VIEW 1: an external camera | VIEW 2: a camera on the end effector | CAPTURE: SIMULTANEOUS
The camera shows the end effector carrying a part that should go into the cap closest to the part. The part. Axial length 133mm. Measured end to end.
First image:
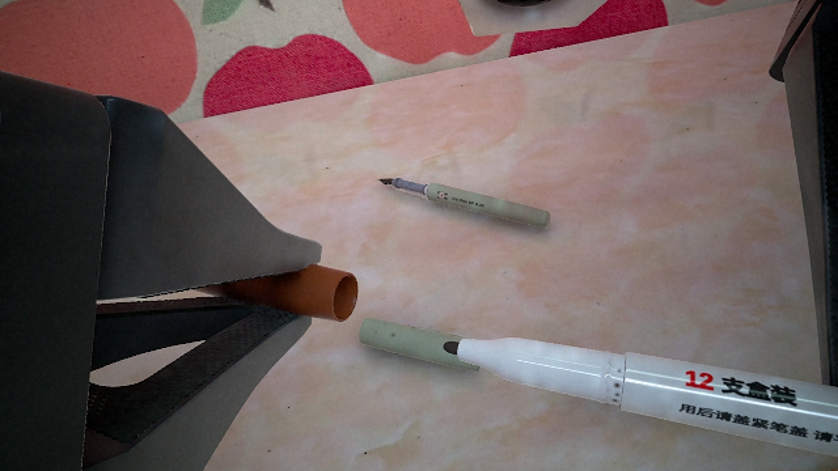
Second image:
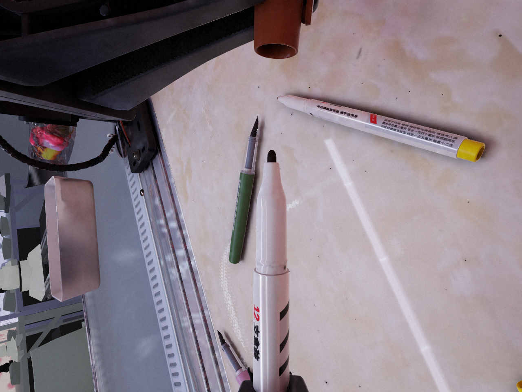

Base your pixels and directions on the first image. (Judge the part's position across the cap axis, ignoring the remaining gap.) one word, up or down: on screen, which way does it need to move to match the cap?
up

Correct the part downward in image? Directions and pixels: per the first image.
No

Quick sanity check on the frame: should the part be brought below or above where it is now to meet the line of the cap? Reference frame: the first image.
Above

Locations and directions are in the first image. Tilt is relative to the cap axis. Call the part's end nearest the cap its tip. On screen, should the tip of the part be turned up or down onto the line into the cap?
up

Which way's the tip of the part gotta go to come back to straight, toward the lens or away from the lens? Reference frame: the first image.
Away

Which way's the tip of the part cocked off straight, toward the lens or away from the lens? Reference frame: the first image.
Toward

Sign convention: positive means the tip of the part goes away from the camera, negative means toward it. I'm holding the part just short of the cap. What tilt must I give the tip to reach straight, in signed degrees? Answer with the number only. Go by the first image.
3.1
